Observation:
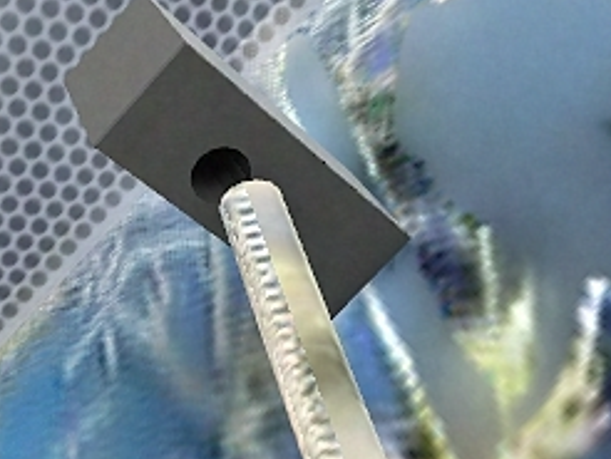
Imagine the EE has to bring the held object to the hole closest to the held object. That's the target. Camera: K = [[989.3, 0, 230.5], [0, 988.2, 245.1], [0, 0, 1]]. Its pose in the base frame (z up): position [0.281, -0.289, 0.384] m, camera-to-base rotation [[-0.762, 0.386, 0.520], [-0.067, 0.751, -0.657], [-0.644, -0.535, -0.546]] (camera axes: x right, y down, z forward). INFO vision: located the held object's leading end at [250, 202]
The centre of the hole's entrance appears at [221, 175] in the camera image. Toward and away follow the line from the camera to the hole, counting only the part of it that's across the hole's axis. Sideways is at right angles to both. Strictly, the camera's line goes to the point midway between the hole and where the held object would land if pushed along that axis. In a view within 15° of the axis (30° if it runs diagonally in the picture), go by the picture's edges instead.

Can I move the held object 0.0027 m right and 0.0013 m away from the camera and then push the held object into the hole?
Not yet. That move goes the wrong way. Tilt the held object's back end 10.9° right and 13.4° toward the camera, pivoting on its leading end. Move the held object 0.0027 m left and 0.0013 m away from the camera. Then guide it straight in.
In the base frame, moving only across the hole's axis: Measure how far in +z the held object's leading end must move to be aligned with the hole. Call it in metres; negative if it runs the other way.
-0.0008
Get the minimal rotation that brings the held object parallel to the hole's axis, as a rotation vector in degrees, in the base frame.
[9, 5, 13]
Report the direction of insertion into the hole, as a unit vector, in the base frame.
[0.47, -0.88, 0.00]
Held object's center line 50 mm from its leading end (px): [300, 340]
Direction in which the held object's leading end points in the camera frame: [-0.24, -0.72, 0.65]
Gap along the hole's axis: 0.0235 m
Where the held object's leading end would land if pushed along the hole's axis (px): [226, 167]
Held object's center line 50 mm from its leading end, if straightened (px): [315, 295]
